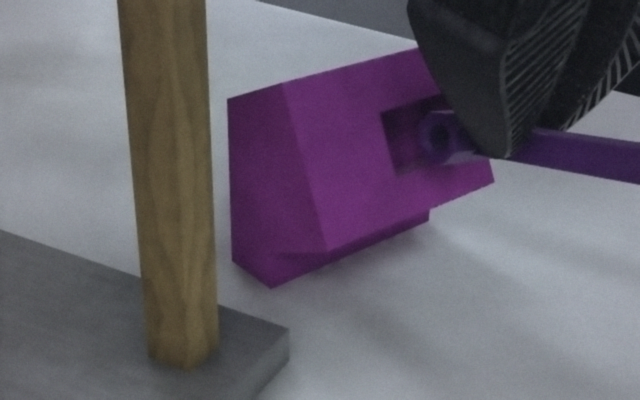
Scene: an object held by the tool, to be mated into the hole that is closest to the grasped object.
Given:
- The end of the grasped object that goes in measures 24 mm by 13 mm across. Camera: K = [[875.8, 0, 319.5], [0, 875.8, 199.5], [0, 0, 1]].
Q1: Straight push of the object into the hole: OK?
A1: No. Swing the object's rear end 14.1° up in the image, pivoting on its leading end. Roll it 10.1° counterclockwise, as seen from its rear end. Then guide it straight in.

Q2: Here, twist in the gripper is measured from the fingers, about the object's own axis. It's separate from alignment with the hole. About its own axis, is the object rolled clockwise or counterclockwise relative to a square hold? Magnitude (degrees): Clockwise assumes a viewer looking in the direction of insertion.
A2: 10.7° clockwise

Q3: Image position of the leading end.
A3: (449, 132)

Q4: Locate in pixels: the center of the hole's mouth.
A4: (425, 132)

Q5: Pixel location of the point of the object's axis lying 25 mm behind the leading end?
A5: (525, 144)

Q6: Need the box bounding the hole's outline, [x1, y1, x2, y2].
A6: [379, 89, 468, 177]

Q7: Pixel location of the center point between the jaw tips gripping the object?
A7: (511, 154)

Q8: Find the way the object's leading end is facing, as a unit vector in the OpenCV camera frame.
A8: [-0.63, -0.18, 0.75]

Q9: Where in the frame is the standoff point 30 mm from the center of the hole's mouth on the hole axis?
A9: (508, 117)

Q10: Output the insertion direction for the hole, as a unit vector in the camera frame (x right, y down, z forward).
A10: [-0.59, 0.06, 0.81]

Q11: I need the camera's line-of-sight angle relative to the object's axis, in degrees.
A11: 48.4

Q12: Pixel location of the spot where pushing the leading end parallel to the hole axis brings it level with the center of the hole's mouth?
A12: (427, 135)

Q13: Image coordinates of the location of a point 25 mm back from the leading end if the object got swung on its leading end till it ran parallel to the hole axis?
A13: (521, 119)
